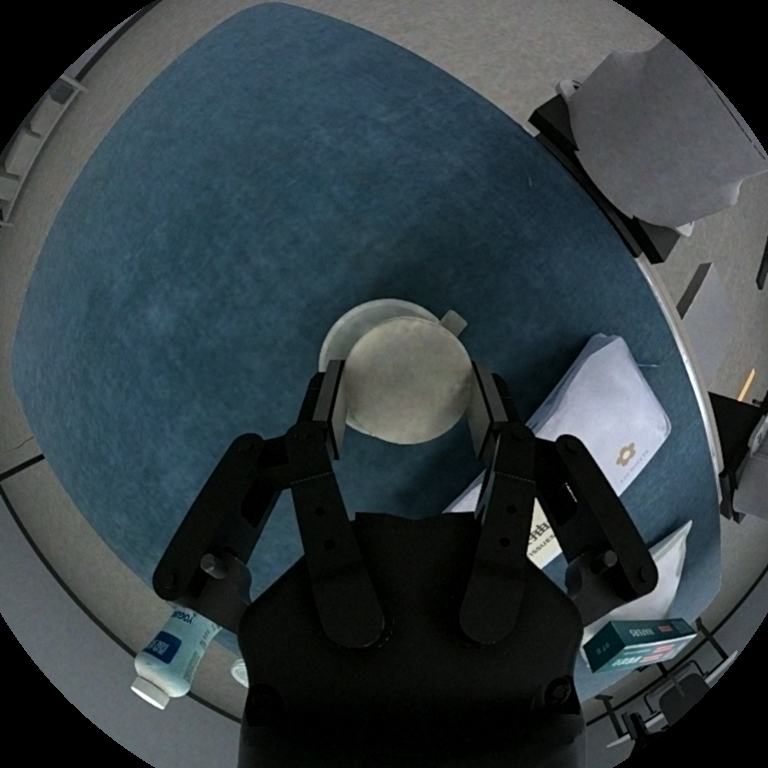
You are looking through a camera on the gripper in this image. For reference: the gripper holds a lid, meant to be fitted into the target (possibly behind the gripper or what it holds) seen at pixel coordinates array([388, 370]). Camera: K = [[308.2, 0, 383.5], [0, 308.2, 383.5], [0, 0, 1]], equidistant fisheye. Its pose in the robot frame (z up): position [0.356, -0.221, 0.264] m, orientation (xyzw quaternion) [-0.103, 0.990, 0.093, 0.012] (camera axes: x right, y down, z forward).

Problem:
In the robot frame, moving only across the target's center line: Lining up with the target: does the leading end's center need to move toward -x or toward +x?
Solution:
+x
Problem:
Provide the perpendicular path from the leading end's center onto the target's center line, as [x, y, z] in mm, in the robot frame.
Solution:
[8.7, 2.8, 0.0]
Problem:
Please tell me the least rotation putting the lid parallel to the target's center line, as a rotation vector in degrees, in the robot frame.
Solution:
[6, 2, 0]
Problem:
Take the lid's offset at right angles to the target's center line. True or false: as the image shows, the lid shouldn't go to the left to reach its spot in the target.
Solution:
False
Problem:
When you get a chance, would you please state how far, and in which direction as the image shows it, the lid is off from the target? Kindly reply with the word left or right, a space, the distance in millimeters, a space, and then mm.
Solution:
right 9.1 mm
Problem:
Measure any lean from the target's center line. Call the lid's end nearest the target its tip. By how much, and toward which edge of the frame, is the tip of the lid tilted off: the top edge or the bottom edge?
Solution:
6.5° toward the top edge
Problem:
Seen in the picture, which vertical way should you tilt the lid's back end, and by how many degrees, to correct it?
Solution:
Up, 6.5°
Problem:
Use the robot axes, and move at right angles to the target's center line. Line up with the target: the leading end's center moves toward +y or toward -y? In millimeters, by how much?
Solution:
+y, 2.8 mm
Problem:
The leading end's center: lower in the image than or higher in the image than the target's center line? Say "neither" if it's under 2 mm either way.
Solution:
neither
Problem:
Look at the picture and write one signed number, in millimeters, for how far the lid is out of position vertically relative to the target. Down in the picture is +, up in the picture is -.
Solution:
-1.0 mm
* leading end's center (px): [406, 373]
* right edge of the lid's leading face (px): [462, 373]
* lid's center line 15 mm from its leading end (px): [408, 382]
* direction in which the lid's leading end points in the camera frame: [0.03, -0.29, 0.96]
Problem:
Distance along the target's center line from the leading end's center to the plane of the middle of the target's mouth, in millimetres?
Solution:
Can't tell exactly from nearly end-on: probably 11 to 28 mm. A look from the side would help.
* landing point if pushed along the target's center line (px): [405, 369]
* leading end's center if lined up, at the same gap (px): [387, 375]
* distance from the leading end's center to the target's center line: 9.1 mm
